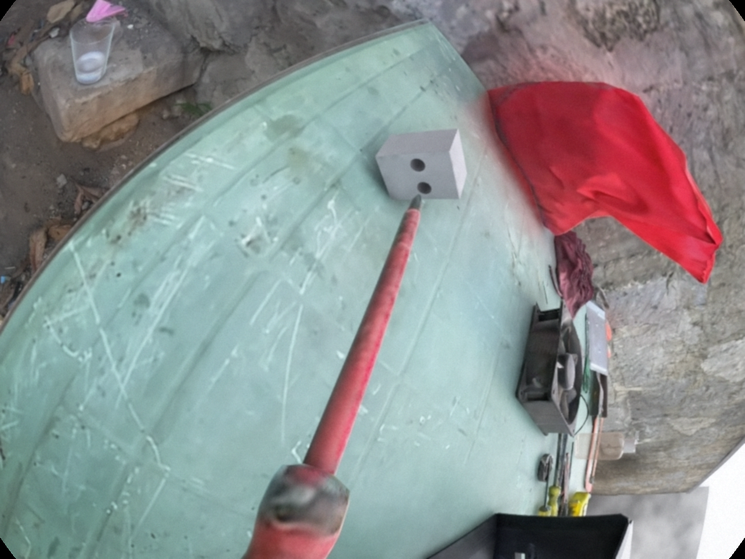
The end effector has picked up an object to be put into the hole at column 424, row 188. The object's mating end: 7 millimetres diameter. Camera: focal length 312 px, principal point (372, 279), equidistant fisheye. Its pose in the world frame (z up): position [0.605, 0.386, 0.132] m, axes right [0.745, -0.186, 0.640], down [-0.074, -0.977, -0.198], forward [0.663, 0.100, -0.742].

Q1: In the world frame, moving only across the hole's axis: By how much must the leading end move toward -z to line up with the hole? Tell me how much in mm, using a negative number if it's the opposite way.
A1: 6.3
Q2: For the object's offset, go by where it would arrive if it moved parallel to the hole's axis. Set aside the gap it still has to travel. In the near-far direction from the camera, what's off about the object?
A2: It's too near the camera.
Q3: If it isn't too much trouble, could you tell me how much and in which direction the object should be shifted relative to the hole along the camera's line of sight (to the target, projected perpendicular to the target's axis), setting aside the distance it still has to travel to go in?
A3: 8.1 mm away from the camera
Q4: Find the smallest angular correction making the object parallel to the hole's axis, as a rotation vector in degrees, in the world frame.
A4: [10, -9, 6]
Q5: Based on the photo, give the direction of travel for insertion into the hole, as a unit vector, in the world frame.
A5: [0.67, 0.74, 0.00]
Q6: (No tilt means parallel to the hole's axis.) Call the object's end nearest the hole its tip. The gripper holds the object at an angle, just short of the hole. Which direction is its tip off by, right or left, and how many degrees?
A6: Left, 2.2 degrees
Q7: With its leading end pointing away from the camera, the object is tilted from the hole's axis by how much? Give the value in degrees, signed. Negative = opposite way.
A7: 14.4
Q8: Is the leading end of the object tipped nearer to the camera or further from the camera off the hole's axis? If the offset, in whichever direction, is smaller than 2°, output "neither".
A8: further
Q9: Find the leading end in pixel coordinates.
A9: (418, 196)
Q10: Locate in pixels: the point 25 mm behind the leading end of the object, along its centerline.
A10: (410, 218)
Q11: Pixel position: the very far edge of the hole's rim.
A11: (421, 193)
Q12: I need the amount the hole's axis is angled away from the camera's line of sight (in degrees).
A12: 39.6°
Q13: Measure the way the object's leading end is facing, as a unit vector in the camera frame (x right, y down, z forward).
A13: [0.27, -0.65, 0.72]
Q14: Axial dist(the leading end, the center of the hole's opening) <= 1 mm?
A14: no
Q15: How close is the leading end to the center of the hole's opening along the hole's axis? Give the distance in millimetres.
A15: 18.6 mm
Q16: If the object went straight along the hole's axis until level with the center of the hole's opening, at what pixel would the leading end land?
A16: (426, 177)
